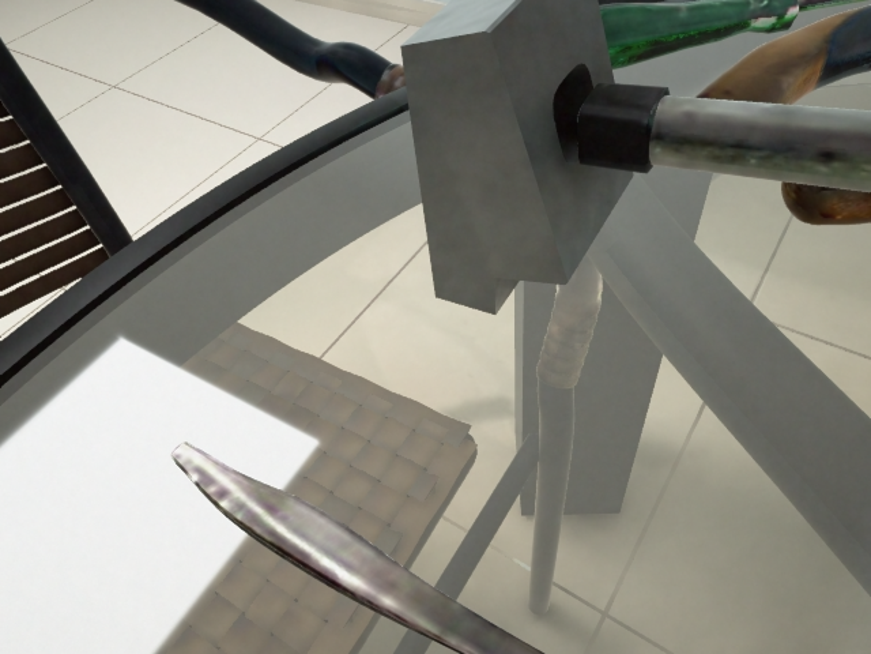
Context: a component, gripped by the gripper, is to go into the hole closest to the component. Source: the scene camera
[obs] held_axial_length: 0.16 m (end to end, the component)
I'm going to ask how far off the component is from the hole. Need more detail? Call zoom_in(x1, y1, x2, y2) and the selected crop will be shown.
zoom_in(421, 0, 871, 450)
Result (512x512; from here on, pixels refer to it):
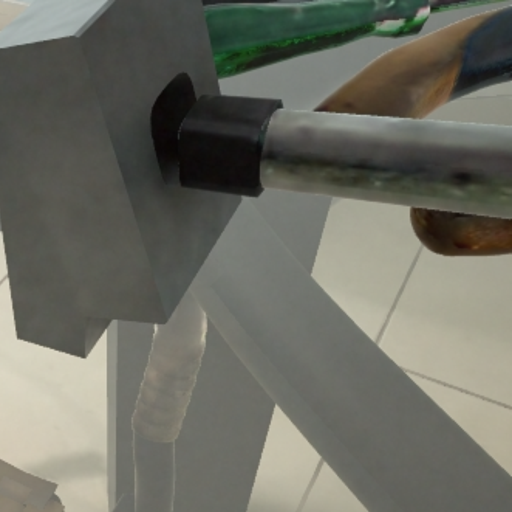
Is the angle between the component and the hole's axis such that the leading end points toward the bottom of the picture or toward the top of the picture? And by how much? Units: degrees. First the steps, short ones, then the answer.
Leading end at (188,141)
30 mm back along its center line: (371,159)
If it were straight, that would be at (371,129)
The difference has a component of 30.5 px toward the bottom of the picture
At about 6.81 px/mm, that's 30.5 / 6.81 = 4.5 mm
Its rear end leans asin(4.5 / 30) = 9° that way, so its leading end points toward the top of the picture
=> Up, 9°
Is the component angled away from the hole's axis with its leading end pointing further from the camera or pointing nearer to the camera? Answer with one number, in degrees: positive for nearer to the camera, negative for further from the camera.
7
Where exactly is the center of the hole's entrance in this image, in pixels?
(177,130)
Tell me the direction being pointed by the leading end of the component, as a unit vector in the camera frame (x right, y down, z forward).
[-0.85, -0.24, 0.47]
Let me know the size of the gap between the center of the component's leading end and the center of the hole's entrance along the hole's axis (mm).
1.8 mm
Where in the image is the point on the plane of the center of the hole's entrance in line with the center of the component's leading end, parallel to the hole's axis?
(179,141)
